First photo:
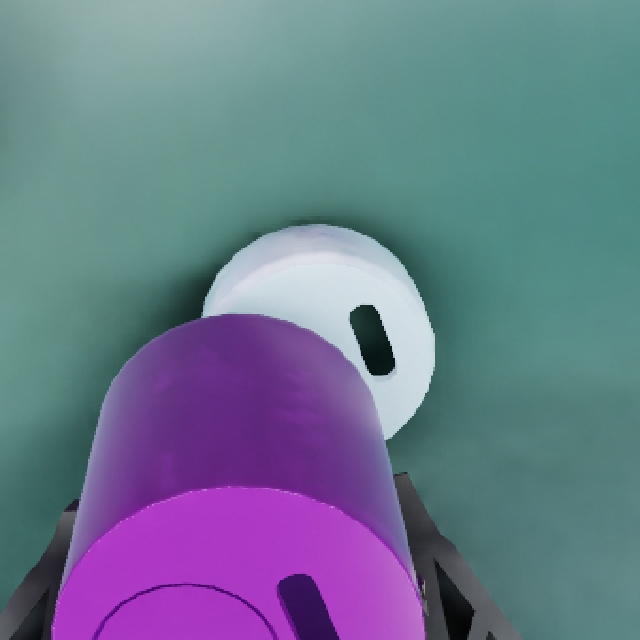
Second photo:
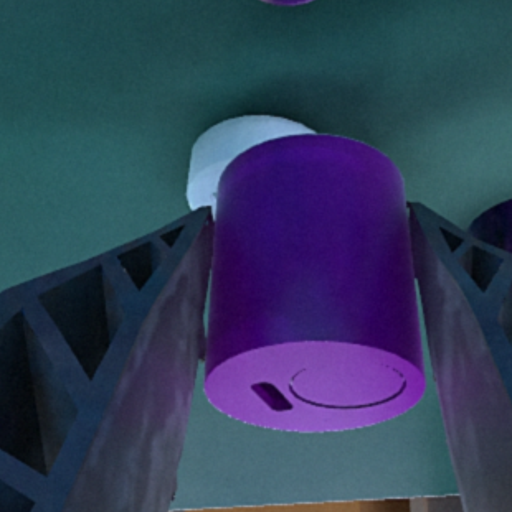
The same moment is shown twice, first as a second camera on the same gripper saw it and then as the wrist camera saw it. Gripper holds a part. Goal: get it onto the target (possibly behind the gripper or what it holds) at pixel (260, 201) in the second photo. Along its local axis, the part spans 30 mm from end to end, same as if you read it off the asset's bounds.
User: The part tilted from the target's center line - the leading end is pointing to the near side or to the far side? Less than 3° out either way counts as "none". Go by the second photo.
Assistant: none
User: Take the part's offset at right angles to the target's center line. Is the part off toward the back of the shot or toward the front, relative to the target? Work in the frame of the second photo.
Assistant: Toward the front
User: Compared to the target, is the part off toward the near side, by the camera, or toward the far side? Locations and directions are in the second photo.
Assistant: Toward the near side, 7.2 mm.
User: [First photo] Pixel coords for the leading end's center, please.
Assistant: (239, 442)
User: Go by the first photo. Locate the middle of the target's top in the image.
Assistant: (318, 361)
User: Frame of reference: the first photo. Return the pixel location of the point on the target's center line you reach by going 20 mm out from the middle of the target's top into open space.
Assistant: (339, 471)
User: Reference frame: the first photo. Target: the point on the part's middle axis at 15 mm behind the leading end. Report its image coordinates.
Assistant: (239, 531)
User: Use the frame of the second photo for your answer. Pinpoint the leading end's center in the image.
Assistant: (310, 191)
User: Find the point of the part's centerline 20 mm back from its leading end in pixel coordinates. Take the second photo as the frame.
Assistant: (313, 316)
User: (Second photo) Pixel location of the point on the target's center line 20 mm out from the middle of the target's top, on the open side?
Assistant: (253, 319)
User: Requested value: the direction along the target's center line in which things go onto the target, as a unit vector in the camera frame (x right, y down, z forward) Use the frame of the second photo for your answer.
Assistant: [0.02, -0.74, 0.68]
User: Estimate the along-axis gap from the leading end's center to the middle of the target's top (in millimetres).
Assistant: 3.0
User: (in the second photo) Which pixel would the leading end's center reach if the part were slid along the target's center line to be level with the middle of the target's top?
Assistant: (311, 175)
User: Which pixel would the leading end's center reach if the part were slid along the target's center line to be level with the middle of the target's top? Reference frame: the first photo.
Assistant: (238, 426)
